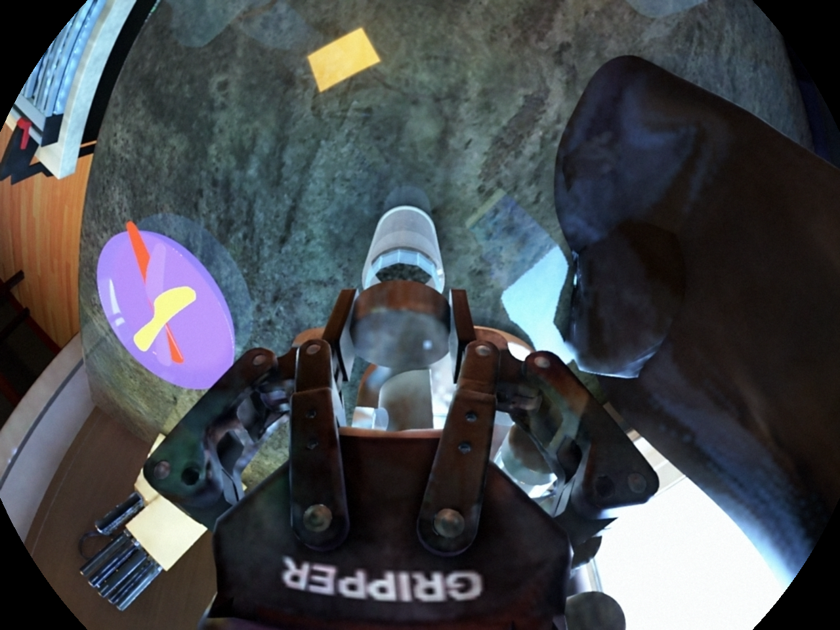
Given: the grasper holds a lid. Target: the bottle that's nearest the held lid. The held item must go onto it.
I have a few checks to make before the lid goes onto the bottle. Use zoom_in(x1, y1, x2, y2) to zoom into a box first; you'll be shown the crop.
zoom_in(310, 220, 470, 380)
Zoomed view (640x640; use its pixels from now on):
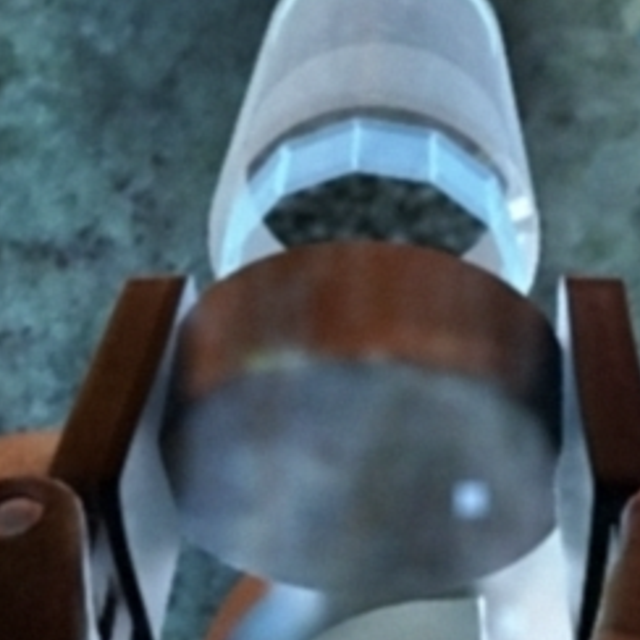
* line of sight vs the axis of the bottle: 30°
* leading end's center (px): (368, 377)
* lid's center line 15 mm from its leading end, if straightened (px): (364, 462)
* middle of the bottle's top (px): (370, 302)
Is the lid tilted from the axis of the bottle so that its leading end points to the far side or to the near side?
near side
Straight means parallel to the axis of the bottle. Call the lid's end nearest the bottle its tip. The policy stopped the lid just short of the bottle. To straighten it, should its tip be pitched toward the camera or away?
Its tip should be pitched away from the camera.
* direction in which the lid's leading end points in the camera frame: [0.00, -0.78, 0.63]
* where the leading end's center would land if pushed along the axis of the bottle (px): (371, 305)
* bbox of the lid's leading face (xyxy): [171, 236, 565, 488]
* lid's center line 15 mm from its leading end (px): (362, 493)
